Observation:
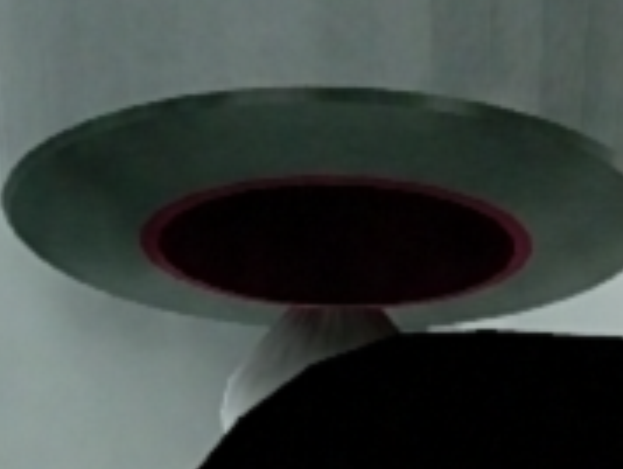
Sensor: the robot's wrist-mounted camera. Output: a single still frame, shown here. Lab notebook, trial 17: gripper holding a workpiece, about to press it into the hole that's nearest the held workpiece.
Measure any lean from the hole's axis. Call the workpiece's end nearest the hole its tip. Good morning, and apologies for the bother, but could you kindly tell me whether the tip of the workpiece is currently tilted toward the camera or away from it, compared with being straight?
Toward
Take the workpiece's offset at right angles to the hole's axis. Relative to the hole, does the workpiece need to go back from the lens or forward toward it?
Forward toward the lens, 3.8 mm.
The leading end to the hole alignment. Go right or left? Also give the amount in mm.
0.4 mm right
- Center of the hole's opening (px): [338, 257]
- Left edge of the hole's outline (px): [161, 254]
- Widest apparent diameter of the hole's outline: 357 px
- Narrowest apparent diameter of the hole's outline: 120 px
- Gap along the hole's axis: 3.6 mm
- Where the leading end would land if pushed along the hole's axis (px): [335, 269]
